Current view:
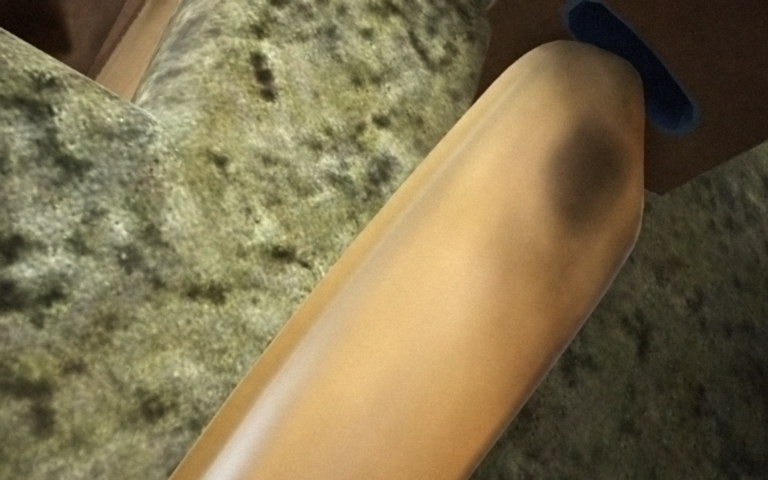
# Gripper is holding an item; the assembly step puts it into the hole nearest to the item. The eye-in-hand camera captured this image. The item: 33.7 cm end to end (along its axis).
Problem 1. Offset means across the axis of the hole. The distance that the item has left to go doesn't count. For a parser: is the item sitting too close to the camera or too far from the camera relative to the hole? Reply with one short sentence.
It is too close to the camera.
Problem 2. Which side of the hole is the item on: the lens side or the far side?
the lens side
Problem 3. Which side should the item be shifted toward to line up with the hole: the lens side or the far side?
the far side
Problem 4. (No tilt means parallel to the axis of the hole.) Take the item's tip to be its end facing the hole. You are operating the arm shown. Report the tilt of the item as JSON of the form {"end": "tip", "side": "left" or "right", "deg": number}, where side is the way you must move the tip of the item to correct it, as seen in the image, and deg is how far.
{"end": "tip", "side": "left", "deg": 3.4}
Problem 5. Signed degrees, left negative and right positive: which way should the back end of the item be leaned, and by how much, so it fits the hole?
+3.4°
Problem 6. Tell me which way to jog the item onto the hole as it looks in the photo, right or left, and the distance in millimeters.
Right, 1.6 millimeters
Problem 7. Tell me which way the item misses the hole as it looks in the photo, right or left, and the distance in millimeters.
Left, 1.6 millimeters
